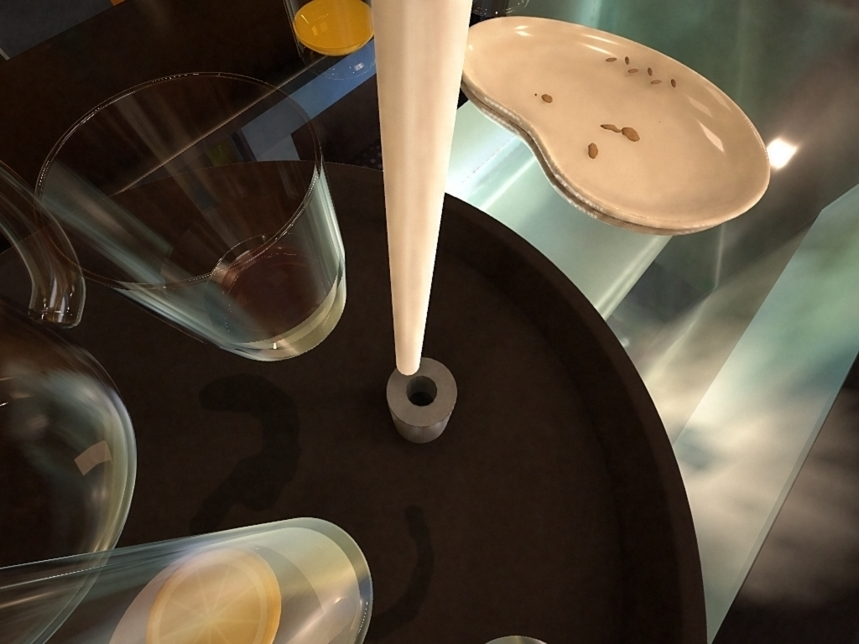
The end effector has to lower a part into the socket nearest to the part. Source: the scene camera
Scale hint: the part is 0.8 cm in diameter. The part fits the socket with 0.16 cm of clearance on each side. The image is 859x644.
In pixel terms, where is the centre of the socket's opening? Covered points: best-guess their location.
(421, 390)
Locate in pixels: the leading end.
(408, 364)
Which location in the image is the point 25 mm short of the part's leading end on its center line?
(408, 342)
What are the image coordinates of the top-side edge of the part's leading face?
(408, 352)
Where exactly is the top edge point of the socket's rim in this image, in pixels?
(421, 375)
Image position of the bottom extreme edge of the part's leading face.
(407, 375)
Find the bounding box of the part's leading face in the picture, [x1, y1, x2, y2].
[396, 353, 419, 375]
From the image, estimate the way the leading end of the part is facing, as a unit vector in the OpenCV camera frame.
[-0.06, 0.34, 0.94]
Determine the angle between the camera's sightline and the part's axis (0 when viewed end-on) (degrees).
14
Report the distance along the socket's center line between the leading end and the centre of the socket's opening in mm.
Can't tell exactly when looking along the axis: probably 5 to 20 mm. A side view would settle it.
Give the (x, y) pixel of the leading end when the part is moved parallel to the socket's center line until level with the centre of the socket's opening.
(408, 369)
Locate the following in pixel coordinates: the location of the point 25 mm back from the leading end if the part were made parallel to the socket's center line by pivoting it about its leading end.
(406, 338)
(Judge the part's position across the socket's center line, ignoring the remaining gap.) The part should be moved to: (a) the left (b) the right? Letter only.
b
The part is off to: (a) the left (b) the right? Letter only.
a
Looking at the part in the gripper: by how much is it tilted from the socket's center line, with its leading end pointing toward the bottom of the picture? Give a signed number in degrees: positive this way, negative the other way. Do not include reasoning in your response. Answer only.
-3
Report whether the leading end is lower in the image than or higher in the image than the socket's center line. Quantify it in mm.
7.8 mm higher
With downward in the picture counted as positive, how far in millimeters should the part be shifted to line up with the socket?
+7.8 mm
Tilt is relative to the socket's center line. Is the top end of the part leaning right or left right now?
Right
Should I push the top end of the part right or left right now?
Left
